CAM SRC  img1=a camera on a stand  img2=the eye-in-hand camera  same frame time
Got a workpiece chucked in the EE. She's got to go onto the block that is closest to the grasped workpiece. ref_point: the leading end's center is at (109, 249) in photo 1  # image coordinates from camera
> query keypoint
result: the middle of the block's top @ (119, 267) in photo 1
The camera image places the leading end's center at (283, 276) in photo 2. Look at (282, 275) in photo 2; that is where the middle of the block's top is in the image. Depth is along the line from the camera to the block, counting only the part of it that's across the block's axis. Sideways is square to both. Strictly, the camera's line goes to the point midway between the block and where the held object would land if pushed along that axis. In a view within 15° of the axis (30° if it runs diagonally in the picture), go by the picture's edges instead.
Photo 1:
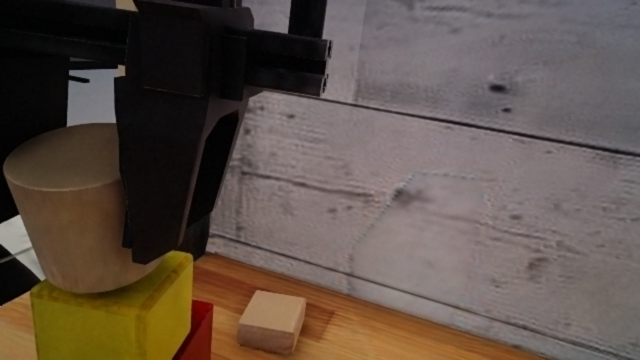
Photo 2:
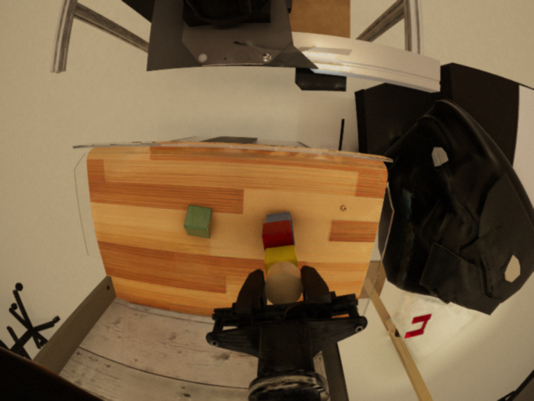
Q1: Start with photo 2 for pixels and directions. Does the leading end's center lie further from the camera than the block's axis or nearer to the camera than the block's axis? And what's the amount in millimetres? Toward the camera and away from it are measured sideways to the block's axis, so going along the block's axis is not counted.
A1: Nearer, 3 mm
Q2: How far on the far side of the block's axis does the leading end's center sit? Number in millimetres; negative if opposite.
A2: -3
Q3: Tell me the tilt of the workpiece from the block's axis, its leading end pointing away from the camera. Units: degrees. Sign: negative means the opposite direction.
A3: 14
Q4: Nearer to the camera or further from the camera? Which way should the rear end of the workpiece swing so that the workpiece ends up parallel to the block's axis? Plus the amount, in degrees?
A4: Further, 14°
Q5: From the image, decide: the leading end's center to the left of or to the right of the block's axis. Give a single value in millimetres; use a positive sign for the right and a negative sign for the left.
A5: 1
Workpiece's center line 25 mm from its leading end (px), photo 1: (88, 166)
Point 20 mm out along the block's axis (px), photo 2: (283, 288)
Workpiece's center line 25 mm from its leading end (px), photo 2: (283, 288)
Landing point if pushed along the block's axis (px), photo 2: (283, 272)
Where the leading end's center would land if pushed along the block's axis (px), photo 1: (110, 272)
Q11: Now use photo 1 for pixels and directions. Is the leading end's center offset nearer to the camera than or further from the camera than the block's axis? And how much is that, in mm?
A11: Nearer, 2 mm
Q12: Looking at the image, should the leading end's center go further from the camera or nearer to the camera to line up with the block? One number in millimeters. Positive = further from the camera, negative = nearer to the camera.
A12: 2
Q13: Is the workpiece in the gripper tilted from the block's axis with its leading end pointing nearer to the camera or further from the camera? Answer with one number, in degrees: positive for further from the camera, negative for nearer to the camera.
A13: 12
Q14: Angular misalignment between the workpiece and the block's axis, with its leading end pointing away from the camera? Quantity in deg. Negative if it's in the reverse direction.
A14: 12
